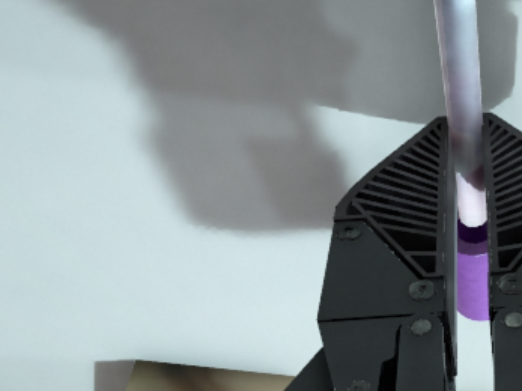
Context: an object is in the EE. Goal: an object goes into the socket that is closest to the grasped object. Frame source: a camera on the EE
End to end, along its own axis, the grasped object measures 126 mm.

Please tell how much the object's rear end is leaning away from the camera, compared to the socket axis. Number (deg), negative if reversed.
0
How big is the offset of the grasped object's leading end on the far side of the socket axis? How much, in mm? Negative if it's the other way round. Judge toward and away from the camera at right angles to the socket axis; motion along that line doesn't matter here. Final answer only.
2.6
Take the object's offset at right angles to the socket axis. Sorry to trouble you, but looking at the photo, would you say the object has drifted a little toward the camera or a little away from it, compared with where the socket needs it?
away
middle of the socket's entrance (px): (474, 227)
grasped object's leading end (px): (473, 219)
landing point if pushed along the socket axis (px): (474, 220)
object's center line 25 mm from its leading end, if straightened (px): (468, 166)
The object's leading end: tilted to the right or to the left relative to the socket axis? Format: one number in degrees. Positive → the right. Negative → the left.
-1
